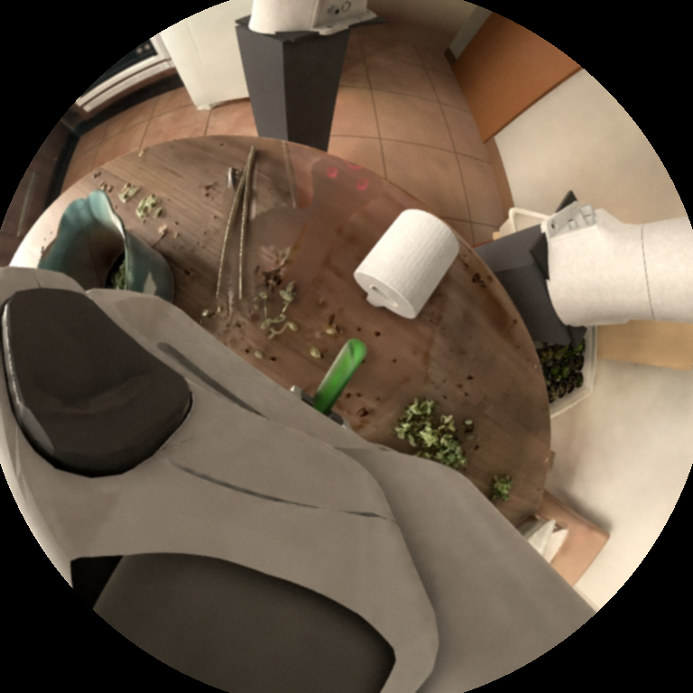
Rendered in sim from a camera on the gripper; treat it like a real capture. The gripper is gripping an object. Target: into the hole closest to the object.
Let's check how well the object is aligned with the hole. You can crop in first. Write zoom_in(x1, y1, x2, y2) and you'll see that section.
zoom_in(300, 280, 460, 440)
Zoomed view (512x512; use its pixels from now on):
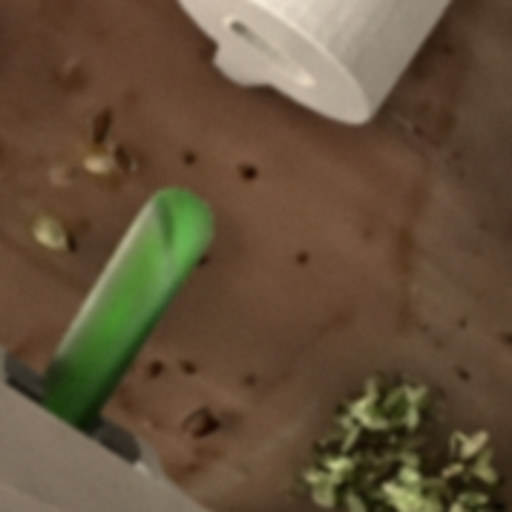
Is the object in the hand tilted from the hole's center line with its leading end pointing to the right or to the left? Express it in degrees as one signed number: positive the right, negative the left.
-3
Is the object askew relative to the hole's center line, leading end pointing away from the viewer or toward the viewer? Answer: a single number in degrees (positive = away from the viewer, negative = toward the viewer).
9
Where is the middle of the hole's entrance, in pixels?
[269, 52]
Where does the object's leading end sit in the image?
[194, 197]
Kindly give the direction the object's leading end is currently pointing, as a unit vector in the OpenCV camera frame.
[0.54, -0.83, 0.15]
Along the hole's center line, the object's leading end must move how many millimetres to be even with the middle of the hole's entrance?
33.9 mm
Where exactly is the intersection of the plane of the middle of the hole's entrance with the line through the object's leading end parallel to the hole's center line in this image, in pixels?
[288, 68]
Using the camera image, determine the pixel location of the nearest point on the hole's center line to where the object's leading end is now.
[174, 182]
